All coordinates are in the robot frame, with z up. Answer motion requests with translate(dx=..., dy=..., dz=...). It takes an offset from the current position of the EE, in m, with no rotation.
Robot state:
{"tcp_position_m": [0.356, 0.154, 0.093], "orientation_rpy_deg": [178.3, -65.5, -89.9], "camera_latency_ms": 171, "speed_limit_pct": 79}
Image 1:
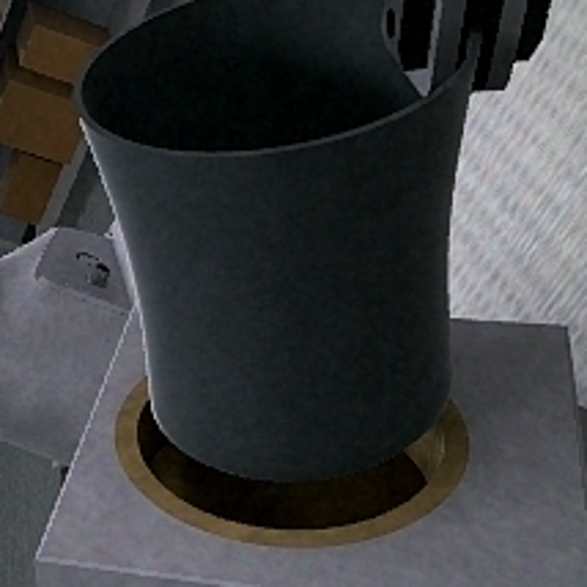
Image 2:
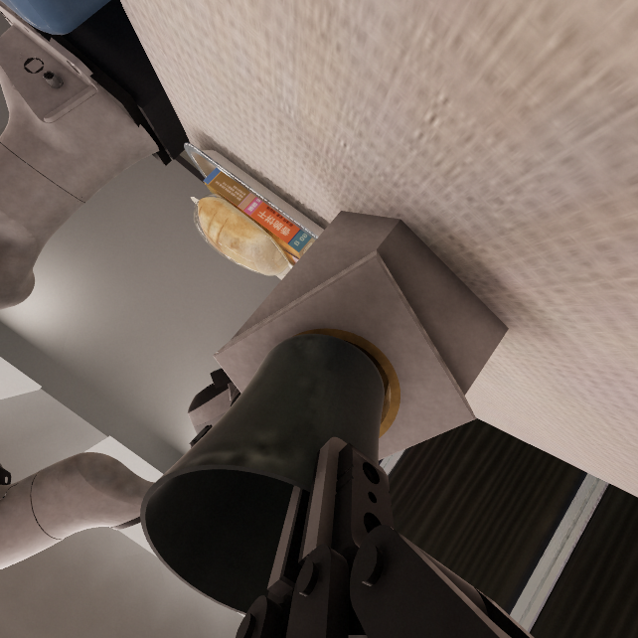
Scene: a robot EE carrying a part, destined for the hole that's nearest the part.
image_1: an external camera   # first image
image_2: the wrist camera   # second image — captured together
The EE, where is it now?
[0.356, 0.154, 0.093]
